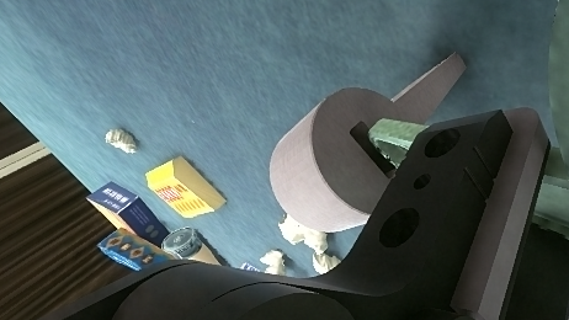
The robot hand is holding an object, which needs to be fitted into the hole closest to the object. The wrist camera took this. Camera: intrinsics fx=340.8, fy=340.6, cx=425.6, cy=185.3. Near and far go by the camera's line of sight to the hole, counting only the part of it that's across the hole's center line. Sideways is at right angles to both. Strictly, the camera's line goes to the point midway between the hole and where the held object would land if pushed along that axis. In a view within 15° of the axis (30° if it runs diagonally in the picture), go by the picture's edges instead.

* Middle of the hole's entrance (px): [375, 150]
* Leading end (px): [381, 142]
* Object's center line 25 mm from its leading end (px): [422, 155]
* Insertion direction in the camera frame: [-0.66, 0.24, 0.71]
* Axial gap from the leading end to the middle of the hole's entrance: 3.7 mm
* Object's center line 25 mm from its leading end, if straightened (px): [429, 115]
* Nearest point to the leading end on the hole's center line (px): [381, 146]
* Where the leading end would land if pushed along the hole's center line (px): [375, 146]

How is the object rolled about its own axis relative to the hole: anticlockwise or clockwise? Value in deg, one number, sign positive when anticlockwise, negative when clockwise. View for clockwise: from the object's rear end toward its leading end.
9.1

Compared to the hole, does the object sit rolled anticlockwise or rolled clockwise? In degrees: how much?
Anticlockwise, 9.1°

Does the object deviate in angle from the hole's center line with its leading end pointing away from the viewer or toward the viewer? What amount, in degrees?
Away, 19.1°

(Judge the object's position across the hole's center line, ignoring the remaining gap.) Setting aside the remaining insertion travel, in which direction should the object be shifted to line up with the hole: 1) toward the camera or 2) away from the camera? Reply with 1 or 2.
1

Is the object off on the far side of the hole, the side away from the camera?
Yes

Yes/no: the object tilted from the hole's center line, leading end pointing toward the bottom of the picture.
No

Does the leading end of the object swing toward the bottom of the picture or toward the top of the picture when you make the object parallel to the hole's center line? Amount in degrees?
Down, 21.4°
